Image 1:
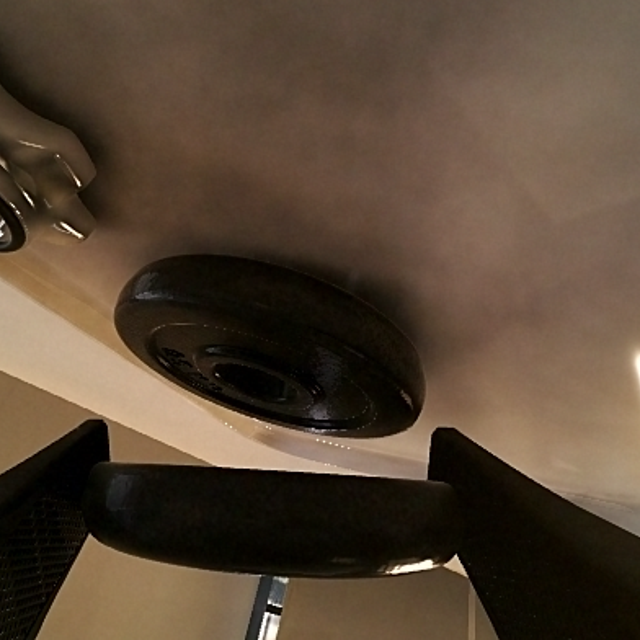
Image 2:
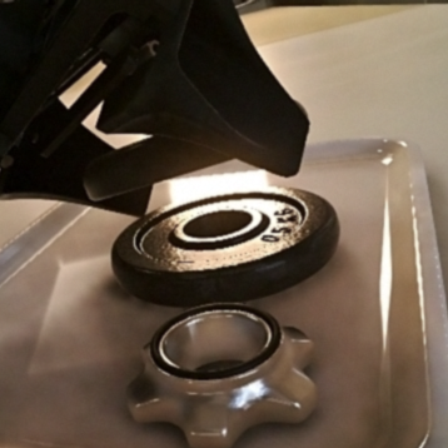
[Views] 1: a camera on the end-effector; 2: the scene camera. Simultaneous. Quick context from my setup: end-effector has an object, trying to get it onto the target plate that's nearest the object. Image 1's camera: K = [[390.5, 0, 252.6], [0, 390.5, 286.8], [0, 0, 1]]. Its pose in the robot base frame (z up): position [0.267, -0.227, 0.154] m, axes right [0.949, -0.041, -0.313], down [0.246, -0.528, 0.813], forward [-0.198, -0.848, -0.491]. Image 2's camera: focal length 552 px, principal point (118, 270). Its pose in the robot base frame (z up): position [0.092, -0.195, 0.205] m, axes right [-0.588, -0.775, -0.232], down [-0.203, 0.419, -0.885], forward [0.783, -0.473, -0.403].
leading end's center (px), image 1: (268, 471)
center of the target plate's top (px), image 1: (252, 386)
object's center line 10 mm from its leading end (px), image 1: (267, 513)
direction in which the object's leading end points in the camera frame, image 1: [0.05, -0.90, 0.43]
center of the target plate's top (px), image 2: (218, 222)
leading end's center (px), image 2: (196, 170)
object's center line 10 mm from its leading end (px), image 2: (190, 146)
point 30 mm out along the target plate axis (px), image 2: (206, 152)
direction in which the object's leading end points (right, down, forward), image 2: [0.29, 0.95, 0.14]
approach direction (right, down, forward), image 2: [0.23, 0.89, 0.40]
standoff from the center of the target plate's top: 20.5 mm
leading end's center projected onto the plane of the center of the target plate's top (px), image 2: (205, 215)
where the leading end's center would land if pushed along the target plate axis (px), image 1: (288, 401)
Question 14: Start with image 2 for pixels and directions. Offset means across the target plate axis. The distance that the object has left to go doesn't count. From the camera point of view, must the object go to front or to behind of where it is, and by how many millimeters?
To front, 11.2 mm
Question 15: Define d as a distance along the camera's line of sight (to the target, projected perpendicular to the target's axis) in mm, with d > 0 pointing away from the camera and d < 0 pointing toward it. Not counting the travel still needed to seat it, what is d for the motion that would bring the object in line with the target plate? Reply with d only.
-11.2
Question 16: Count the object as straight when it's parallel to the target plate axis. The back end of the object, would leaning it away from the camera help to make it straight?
No
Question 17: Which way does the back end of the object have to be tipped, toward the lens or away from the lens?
Toward the lens
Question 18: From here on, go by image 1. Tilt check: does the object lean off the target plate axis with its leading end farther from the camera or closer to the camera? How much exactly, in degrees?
5 deg closer
